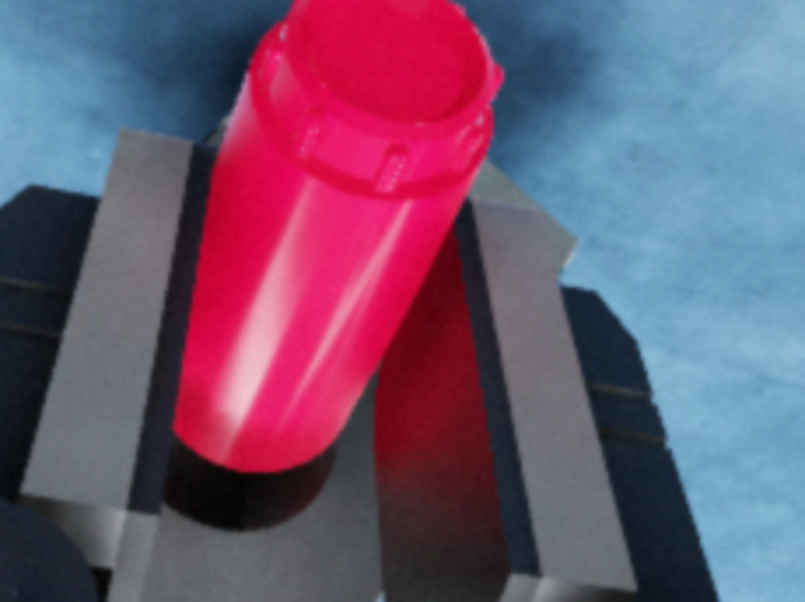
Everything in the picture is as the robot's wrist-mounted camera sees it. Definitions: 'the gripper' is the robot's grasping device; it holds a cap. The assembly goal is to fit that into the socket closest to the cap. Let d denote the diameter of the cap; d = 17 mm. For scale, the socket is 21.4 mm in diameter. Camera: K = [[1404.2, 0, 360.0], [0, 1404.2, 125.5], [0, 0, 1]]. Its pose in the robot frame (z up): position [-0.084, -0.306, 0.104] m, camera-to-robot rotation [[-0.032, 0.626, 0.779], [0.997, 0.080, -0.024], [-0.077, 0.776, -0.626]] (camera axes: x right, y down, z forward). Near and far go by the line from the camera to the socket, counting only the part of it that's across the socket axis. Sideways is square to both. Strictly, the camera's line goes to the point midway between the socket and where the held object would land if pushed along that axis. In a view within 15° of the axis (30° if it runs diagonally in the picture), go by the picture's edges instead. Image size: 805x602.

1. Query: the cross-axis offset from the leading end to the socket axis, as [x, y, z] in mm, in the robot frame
[-0.4, -0.8, 1.6]

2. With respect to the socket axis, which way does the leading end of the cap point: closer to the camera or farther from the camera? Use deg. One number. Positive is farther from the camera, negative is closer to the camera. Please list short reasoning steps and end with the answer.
Leading end at [252, 380]
30 mm back along its center line: [339, 176]
If it were straight, that would be at [440, 212]
The difference has a component of 41.7 px closer to the camera
At about 10.42 px/mm, that's 41.7 / 10.42 = 4.0 mm
Its back end leans asin(4.0 / 30) = 8° that way, so its leading end points farther from the camera
Answer: 8

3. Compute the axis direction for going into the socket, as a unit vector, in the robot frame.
[0.89, -0.46, 0.00]

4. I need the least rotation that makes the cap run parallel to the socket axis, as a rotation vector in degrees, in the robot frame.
[0, 1, -15]

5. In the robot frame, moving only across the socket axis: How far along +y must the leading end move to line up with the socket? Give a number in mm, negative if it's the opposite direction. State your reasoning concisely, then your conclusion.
Move down in the image ≈ 0.2 mm, along [0.38, 0.72, 0.58]
Move farther from the camera ≈ -1.8 mm, along [0.27, 0.51, -0.82]
y: 0.2 × 0.72 + -1.8 × 0.51 = -0.8 mm
Answer: -0.8

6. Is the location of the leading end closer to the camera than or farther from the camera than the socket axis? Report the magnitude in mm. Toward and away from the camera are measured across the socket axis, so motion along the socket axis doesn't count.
1.8 mm farther

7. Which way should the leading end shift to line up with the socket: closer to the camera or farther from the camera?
Closer

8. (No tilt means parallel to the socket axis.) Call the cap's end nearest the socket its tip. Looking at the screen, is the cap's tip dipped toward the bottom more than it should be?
Yes
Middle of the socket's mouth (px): [227, 406]
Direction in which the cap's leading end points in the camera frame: [-0.26, 0.60, 0.76]
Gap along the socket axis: 2.5 mm
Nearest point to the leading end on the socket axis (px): [240, 394]
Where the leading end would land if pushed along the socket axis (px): [239, 392]
